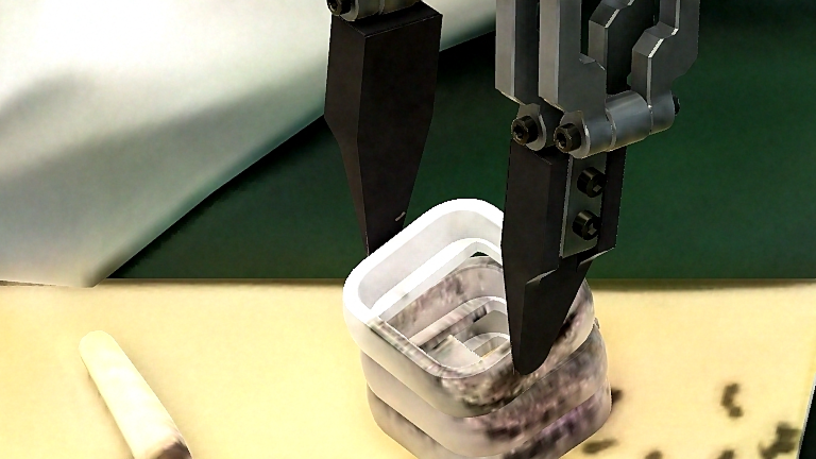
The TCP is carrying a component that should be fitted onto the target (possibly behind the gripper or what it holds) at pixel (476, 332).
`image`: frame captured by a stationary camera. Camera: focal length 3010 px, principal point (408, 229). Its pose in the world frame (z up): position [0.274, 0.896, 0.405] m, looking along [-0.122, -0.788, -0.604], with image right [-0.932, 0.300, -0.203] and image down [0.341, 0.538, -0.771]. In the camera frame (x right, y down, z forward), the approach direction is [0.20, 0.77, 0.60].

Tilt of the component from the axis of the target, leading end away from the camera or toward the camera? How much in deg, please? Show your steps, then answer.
If it were straight, the component would be seen about 51° from end-on
It's seen about 44° from end-on
Its back end leans 51 - 44 = 7° toward the camera, so its leading end points away from the camera
=> away, 7 degrees
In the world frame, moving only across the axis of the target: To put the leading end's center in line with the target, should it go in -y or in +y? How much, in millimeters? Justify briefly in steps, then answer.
Move right ≈ 0.3 mm, along [-0.99, 0.17, 0.00]
Move away from the camera ≈ 0.8 mm, along [-0.17, -0.99, 0.00]
y: 0.3 × 0.17 + 0.8 × -0.99 = -0.7 mm
=> -y, 0.7 mm
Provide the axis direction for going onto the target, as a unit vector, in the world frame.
[0.00, 0.00, -1.00]
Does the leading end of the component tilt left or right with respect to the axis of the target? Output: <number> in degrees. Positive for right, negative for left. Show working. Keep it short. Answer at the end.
Leading end at (472, 321)
10 mm back along its center line: (461, 291)
If it were straight, that would be at (463, 286)
The difference has a component of 3.2 px left
At about 4.65 px/mm, that's 3.2 / 4.65 = 0.7 mm
Its back end leans asin(0.7 / 10) = 4° that way, so its leading end points right
=> 4
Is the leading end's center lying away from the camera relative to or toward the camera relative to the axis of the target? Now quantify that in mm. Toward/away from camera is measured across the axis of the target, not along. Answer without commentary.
toward, 0.8 mm
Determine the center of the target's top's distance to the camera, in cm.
65.7 cm
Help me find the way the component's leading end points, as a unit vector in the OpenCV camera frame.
[0.25, 0.68, 0.69]
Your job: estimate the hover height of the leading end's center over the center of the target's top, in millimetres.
3.9 mm
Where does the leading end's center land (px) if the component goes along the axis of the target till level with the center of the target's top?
(475, 335)
